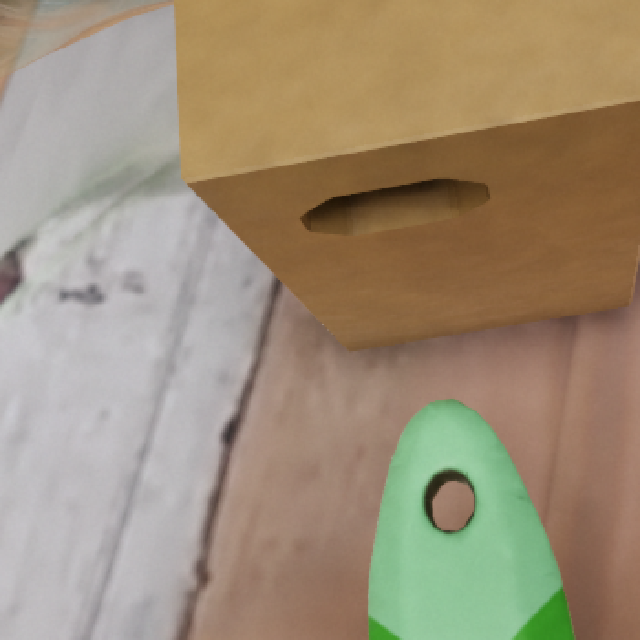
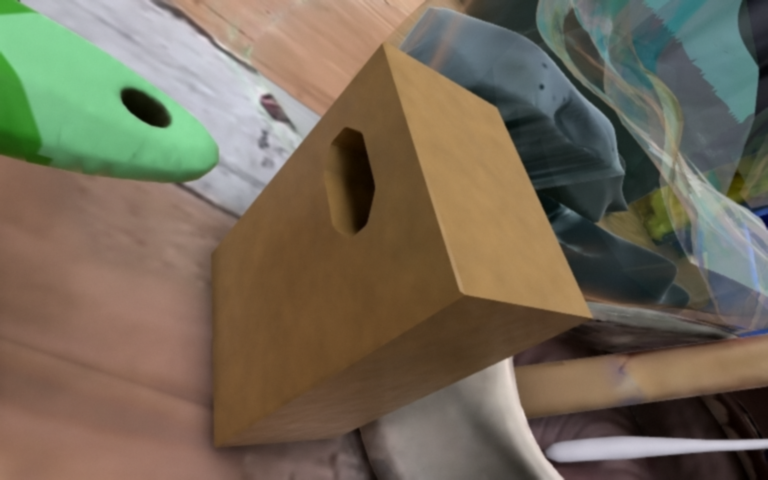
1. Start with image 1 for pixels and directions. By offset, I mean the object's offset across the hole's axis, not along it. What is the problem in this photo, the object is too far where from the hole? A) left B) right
B
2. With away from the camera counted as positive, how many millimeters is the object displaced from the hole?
3.3 mm
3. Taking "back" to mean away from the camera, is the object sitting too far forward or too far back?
too far back
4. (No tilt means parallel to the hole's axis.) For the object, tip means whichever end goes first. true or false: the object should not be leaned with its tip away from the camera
true
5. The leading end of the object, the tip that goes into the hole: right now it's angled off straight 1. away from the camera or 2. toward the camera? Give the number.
1
